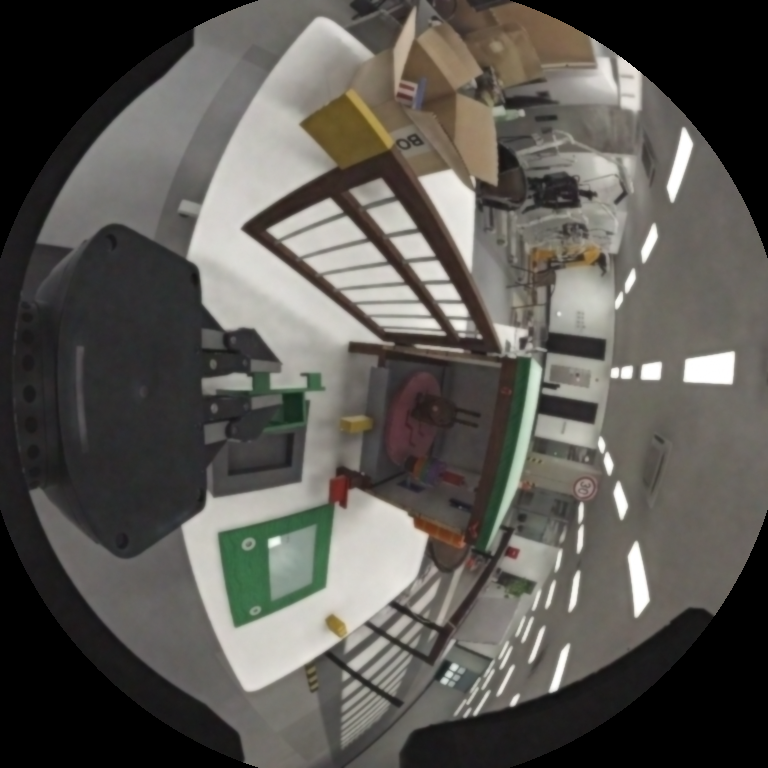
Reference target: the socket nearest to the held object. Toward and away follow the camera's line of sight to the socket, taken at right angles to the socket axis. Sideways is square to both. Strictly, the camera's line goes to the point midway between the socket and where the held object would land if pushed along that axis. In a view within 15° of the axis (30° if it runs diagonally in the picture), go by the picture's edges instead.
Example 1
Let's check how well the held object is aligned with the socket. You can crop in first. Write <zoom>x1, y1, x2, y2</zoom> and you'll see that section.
<zoom>120, 230, 420, 530</zoom>
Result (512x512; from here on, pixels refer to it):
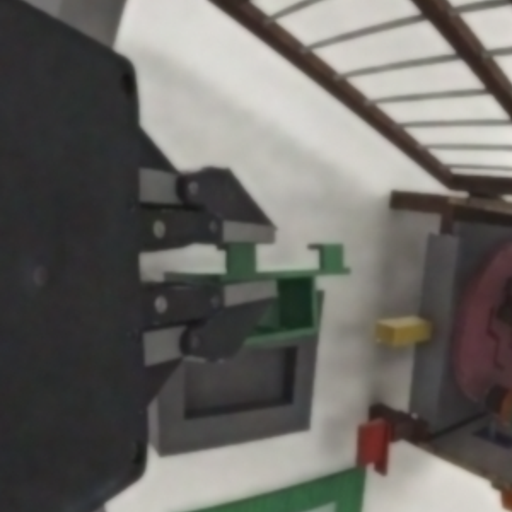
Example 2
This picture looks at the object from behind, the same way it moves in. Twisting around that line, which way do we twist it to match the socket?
Clockwise.
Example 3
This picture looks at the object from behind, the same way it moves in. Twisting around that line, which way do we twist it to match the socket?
Clockwise.
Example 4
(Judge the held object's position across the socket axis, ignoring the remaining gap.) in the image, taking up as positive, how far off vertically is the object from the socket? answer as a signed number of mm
+29.2 mm
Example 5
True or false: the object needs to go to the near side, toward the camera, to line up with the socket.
False
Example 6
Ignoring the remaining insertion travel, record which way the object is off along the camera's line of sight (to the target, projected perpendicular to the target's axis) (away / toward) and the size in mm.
Toward, 42.7 mm
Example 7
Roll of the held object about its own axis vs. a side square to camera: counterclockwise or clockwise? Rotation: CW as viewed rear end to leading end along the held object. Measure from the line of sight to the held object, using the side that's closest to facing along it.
counterclockwise
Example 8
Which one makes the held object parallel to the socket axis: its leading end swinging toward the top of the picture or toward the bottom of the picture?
up
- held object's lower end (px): (226, 301)
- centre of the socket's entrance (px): (243, 381)
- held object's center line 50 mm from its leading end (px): (288, 309)
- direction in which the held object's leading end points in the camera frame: [-0.83, 0.00, 0.55]
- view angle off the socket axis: 35°
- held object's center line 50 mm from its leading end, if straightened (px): (281, 330)
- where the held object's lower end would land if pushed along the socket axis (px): (213, 294)
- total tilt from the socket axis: 10°
